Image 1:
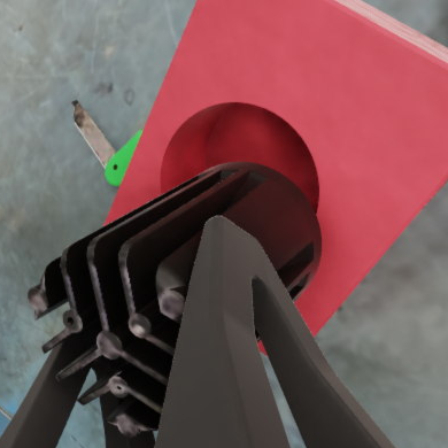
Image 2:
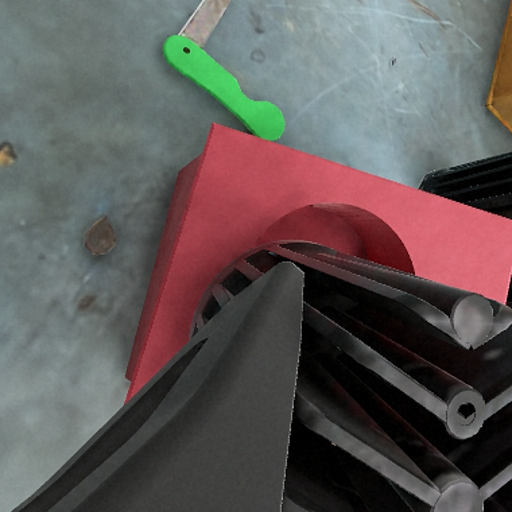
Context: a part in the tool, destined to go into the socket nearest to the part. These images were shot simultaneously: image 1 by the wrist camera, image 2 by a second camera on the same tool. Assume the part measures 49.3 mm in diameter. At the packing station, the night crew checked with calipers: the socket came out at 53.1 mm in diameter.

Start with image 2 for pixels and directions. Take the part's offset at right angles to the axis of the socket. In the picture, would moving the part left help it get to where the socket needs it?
No
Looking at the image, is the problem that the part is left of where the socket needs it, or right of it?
It's left of it.
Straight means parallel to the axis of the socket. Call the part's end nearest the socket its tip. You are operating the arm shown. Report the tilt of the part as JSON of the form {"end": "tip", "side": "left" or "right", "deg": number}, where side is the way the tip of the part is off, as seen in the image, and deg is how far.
{"end": "tip", "side": "left", "deg": 2}
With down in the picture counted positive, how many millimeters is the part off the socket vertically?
8 mm
